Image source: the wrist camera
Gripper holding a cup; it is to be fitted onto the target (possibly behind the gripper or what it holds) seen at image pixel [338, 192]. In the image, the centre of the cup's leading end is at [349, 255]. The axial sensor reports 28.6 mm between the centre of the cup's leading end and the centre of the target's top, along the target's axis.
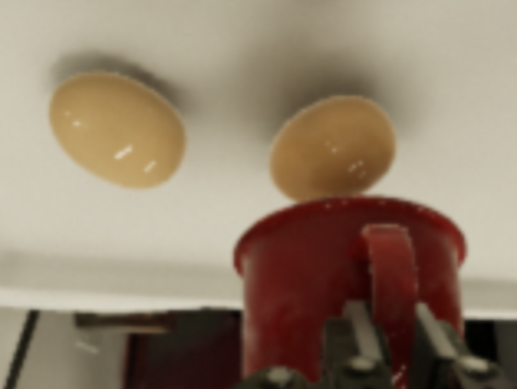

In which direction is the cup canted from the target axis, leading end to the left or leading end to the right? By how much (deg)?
0.2° left

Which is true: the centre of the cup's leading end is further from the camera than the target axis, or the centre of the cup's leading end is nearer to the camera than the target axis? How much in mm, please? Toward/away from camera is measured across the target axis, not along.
Unclear from this view: somewhere between 7.0 mm nearer and 4.0 mm further. A closer look or another angle would help.

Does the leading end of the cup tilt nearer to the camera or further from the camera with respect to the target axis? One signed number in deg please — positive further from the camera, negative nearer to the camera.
+0.6
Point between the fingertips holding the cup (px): [380, 332]
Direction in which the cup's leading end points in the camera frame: [0.02, -0.88, 0.48]
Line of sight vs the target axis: 57.1°
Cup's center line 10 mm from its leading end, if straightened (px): [350, 278]
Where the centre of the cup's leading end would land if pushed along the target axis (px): [345, 194]
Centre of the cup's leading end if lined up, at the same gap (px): [341, 253]
